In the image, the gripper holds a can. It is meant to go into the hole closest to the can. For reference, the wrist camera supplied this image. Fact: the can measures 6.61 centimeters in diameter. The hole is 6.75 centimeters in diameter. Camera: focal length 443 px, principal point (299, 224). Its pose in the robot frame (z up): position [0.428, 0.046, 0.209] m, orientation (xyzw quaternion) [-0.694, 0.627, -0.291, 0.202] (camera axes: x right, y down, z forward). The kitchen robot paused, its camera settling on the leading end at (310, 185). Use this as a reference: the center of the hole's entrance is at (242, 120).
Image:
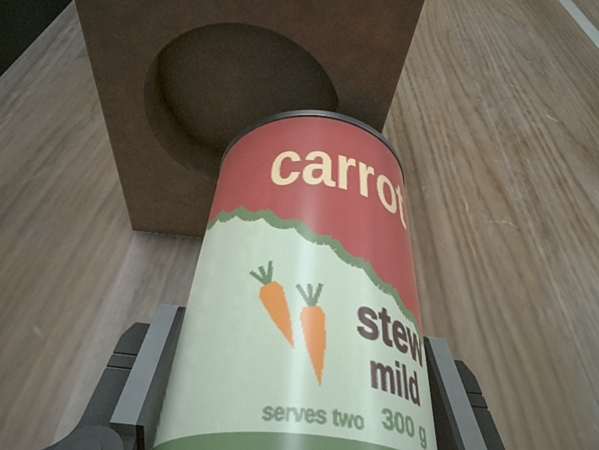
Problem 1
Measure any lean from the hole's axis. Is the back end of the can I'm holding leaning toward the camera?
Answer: No.

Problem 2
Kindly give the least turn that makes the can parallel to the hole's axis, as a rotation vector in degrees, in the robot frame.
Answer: [0, 2, 1]

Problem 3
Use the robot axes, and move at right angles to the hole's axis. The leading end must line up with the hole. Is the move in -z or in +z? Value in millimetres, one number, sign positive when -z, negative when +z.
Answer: -16.2

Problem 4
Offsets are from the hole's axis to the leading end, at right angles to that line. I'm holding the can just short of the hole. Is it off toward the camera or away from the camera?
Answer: It's off away from the camera.

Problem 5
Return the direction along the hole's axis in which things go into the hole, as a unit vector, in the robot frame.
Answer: [1.00, 0.00, 0.00]

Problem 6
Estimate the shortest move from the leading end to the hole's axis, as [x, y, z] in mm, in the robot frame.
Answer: [0.0, 27.0, 16.2]
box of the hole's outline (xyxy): [143, 23, 340, 189]
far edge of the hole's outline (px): (240, 189)
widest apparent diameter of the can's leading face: 184 px
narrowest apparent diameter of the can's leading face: 131 px
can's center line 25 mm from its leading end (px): (307, 239)
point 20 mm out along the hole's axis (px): (234, 157)
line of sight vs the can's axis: 45 degrees
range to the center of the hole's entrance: 15.9 cm
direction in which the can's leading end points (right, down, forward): [0.06, -0.77, 0.64]
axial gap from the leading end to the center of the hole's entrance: 10.5 mm
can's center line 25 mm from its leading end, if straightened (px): (308, 238)
